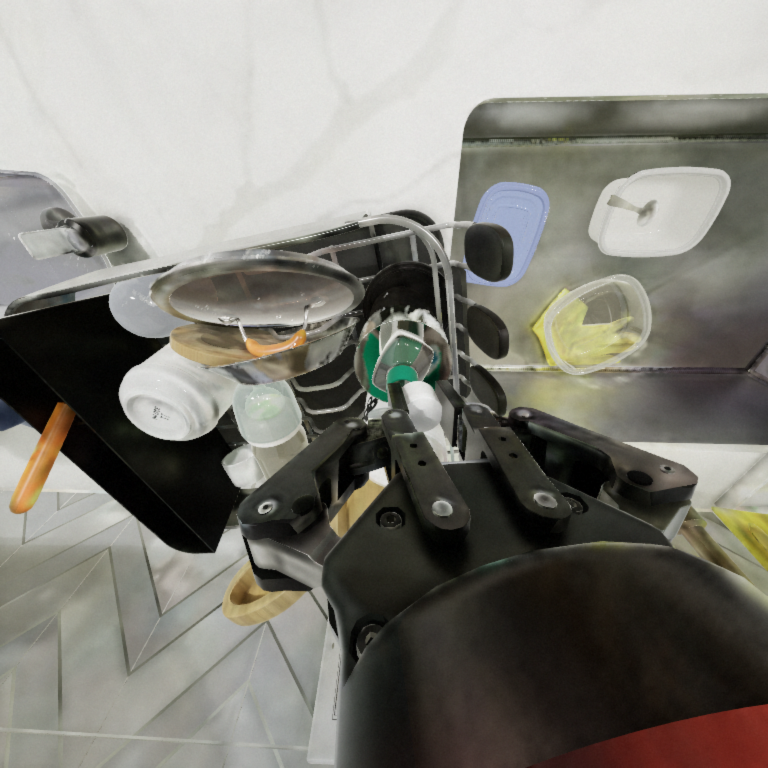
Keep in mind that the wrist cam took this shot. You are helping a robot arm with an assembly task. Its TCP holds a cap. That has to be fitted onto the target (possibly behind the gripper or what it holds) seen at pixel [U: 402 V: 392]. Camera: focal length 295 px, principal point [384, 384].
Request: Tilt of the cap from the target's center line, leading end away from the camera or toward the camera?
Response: Away
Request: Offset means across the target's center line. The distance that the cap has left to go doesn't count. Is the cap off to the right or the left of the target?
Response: It's off to the right.
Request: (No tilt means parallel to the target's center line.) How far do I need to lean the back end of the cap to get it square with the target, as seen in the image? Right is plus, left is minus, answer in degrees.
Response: -9°
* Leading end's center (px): [415, 398]
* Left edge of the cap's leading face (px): [396, 401]
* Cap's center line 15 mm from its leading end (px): [421, 412]
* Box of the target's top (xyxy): [386, 379, 419, 405]
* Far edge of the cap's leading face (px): [416, 414]
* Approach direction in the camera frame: [0.04, -0.56, 0.82]
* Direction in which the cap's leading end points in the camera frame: [-0.10, -0.47, 0.88]
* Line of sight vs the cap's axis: 33°
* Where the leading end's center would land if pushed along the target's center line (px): [415, 392]
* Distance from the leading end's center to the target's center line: 8 mm
